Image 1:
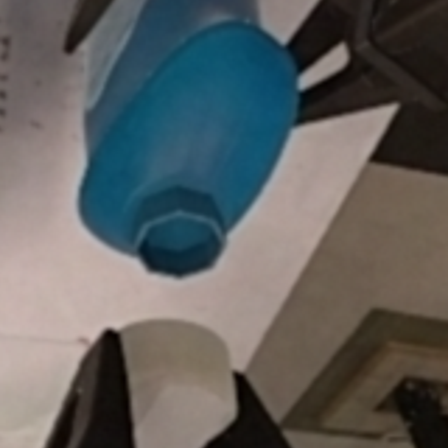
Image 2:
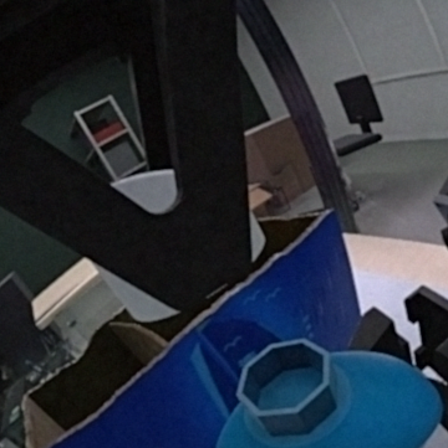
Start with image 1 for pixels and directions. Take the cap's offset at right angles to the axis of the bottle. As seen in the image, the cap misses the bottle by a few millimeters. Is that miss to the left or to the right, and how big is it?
To the left, 6 mm

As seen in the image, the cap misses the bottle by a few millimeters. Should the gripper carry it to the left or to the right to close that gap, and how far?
To the right, 6 mm

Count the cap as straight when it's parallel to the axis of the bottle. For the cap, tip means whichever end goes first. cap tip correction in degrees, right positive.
-3

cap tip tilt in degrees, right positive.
3

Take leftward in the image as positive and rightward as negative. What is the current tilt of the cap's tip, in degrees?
-3°

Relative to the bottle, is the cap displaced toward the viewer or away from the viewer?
Away from the viewer

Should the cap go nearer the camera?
Yes

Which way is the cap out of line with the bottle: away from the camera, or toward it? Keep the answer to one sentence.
It is out of line away from the camera.
